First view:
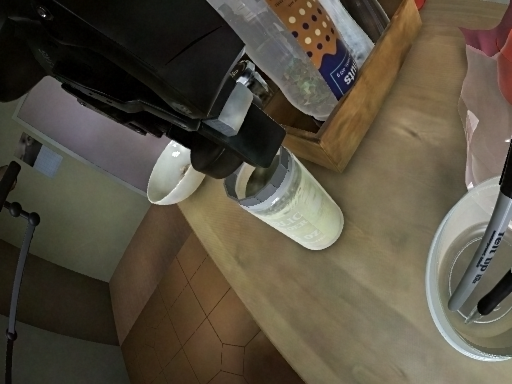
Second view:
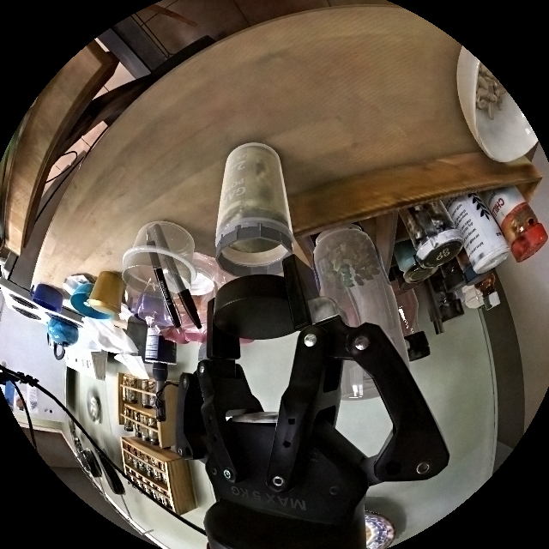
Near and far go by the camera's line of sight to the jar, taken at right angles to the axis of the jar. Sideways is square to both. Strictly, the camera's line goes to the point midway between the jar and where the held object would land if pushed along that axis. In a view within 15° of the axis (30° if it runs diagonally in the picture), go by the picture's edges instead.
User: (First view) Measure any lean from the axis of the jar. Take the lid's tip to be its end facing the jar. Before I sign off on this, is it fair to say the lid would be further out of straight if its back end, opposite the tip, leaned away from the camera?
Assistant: Yes
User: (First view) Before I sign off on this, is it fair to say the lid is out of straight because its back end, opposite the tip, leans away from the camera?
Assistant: Yes
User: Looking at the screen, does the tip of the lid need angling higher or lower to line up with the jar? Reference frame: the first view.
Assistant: Lower
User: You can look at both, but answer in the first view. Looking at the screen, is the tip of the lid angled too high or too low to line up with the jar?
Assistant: Too high
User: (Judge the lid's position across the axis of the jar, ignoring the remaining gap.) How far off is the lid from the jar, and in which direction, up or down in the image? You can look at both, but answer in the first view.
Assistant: 7.6 mm up
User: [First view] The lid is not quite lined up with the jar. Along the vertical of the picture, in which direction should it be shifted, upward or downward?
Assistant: Downward
